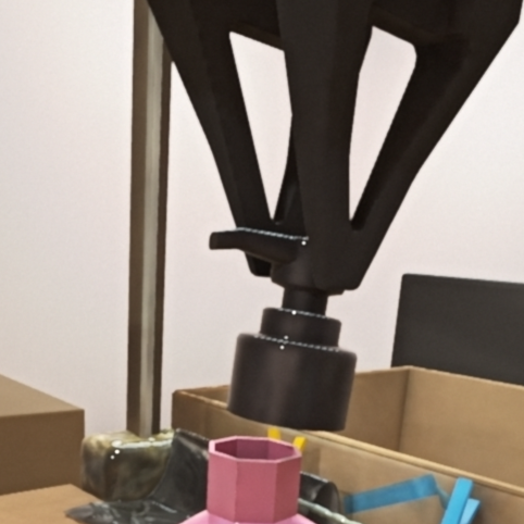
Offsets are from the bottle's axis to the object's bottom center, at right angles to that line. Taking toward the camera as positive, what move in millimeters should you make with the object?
-5.6 mm
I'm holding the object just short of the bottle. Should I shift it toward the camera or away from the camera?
I should shift it away from the camera.
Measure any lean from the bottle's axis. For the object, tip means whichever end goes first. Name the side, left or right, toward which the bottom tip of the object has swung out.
left
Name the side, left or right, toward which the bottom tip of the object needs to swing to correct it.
right
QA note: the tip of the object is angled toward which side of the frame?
Left
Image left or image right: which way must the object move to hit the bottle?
Image left
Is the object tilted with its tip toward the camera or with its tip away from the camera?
It's tilted 3° with its tip toward the camera.
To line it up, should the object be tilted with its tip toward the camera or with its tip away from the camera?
Tilt it 3° with its tip away from the camera.
